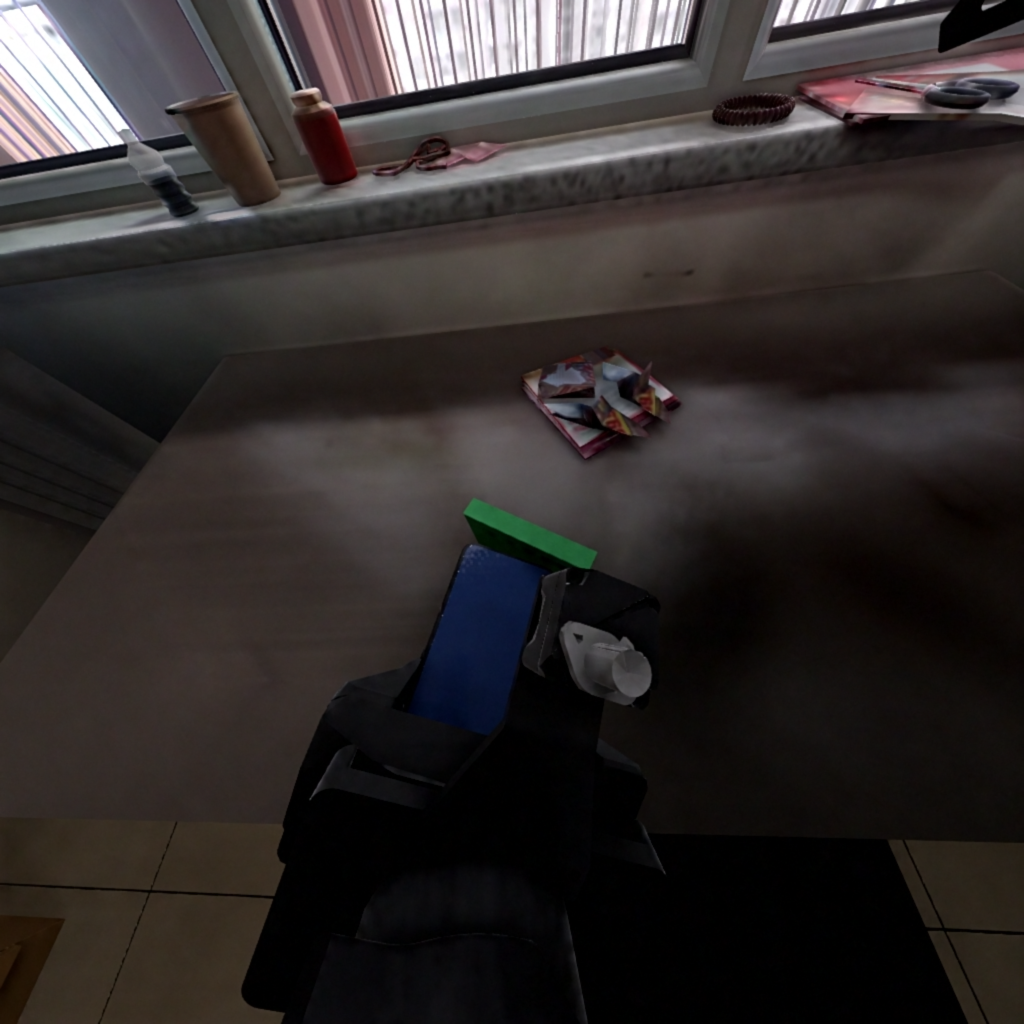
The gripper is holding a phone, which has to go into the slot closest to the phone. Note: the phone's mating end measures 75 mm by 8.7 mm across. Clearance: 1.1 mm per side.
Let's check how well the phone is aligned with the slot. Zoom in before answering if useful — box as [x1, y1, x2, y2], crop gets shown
[330, 480, 630, 780]
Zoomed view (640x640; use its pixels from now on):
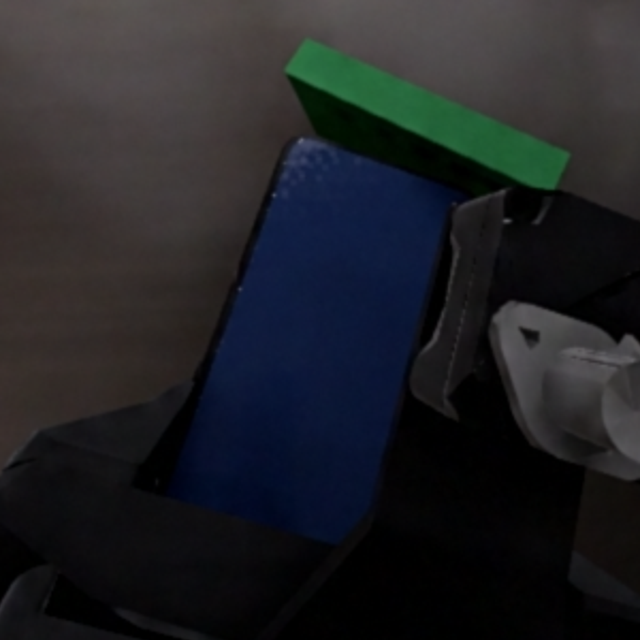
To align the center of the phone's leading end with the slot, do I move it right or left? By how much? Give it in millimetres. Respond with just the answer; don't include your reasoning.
Right, 4 mm
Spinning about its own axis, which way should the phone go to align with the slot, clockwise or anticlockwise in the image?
It should go anticlockwise.
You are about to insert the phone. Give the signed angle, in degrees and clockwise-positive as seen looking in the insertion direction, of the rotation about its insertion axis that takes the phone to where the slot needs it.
-20°
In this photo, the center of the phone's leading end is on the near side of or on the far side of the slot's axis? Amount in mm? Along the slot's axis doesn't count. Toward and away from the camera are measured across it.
Can't tell exactly from this view: probably between 11 mm to the near side and 0 mm. A closer look or another angle would help.
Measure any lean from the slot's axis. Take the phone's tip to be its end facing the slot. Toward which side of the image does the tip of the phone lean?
Left
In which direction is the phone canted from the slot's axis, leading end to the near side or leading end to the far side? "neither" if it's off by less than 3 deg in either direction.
Far side
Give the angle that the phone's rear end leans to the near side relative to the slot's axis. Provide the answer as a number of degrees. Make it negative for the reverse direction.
10
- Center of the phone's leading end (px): (388, 163)
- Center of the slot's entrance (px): (411, 147)
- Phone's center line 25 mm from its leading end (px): (371, 228)
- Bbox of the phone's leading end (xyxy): [301, 131, 473, 193]
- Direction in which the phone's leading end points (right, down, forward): [0.24, -0.81, 0.54]
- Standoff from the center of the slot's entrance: 12 mm
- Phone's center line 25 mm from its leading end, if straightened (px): (354, 224)
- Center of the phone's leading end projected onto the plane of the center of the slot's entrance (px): (404, 135)
